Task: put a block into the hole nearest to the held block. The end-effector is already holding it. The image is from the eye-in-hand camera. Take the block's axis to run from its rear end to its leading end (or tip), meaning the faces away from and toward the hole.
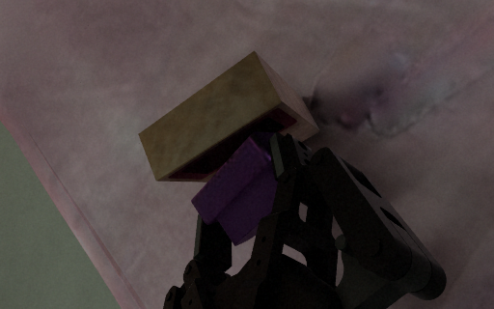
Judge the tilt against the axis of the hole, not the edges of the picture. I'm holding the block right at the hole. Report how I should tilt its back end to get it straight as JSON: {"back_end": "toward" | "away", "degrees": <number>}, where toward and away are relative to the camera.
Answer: {"back_end": "away", "degrees": 5}
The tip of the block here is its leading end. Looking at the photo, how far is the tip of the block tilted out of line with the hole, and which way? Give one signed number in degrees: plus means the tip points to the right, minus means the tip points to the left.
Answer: -11°
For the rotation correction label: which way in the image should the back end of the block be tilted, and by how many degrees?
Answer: Left, 11°
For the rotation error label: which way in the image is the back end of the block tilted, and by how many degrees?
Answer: Right, 11°
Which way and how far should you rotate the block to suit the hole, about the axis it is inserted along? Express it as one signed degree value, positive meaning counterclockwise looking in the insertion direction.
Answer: -11°
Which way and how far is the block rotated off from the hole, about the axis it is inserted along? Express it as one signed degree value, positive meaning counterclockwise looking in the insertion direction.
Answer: +11°
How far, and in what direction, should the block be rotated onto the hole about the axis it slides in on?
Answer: 11 degrees clockwise
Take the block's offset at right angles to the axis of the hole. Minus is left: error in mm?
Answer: -4.6 mm
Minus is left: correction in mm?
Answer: 4.6 mm
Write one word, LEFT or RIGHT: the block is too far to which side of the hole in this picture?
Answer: LEFT
